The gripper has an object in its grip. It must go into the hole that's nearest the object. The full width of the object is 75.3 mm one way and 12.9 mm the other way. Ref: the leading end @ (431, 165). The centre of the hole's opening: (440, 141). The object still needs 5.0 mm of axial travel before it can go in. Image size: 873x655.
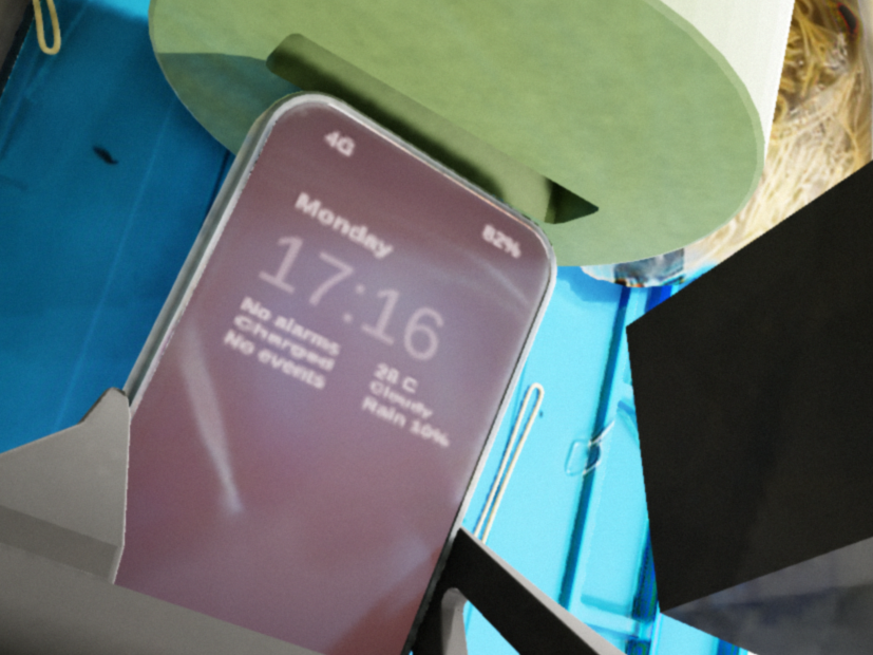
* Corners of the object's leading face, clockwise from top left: (301, 98), (320, 81), (553, 228), (522, 235)
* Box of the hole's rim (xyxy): [259, 29, 603, 226]
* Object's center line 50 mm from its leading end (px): (339, 374)
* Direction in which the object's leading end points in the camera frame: [0.39, -0.90, 0.18]
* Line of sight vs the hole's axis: 62°
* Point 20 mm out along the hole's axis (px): (415, 223)
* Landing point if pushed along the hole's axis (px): (437, 145)
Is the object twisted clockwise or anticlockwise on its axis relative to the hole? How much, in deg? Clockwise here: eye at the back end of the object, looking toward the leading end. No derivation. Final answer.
Anticlockwise, 2°
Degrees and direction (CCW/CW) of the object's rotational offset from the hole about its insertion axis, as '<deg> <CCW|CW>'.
2 CCW
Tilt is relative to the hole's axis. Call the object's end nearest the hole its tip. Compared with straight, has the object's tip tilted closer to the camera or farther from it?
Closer to the camera.
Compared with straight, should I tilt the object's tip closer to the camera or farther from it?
Farther from the camera.
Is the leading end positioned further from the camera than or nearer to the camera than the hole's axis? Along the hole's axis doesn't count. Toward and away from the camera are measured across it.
Further
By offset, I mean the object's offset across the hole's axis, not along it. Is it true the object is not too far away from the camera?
No
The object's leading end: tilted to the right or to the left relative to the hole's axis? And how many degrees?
Right, 7°
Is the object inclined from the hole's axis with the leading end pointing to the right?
Yes
